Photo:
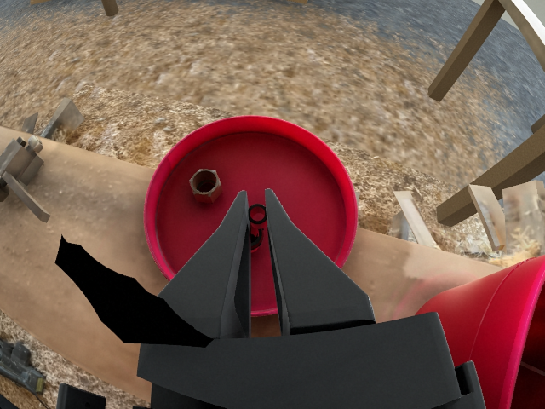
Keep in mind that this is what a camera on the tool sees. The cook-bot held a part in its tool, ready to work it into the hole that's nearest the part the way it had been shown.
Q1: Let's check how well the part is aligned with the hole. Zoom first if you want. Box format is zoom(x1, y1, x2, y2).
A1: zoom(210, 170, 310, 270)
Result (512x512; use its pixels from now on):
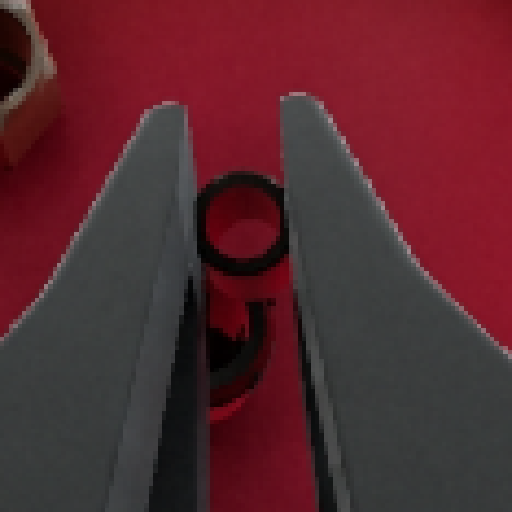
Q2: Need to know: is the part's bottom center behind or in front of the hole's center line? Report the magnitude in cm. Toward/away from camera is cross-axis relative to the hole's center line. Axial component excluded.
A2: behind, 0.67 cm
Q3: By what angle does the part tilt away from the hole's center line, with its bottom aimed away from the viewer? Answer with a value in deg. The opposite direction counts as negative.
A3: 9
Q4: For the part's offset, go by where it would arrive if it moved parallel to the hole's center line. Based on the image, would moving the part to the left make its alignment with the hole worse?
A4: No
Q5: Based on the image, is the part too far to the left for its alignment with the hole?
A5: No
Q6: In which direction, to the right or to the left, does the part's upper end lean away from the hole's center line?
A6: left
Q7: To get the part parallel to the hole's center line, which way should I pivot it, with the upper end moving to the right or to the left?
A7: right
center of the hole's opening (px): (196, 323)
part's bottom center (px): (250, 252)
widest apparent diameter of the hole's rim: 105 px
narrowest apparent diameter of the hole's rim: 99 px
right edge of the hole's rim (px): (249, 325)
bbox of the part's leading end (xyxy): [201, 204, 300, 301]
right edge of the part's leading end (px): (300, 253)
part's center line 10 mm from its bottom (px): (245, 233)
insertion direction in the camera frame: [-0.07, 0.37, 0.93]
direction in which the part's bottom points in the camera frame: [0.00, 0.23, 0.97]
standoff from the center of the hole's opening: 0.24 cm
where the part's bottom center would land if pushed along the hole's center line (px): (250, 260)
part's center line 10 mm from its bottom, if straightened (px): (254, 217)
